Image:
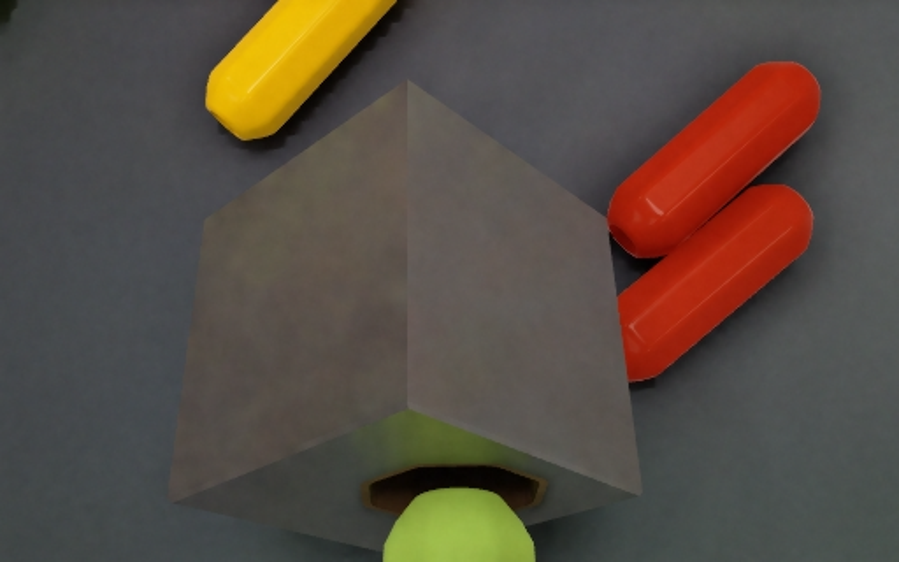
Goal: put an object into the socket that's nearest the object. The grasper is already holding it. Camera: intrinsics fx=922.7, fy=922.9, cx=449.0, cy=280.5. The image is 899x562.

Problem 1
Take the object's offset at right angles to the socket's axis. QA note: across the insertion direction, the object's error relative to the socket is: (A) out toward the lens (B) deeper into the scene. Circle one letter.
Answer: A

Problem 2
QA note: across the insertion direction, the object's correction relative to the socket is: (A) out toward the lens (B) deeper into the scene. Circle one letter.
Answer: B

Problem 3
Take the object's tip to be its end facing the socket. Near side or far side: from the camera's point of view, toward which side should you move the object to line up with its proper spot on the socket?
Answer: Far side
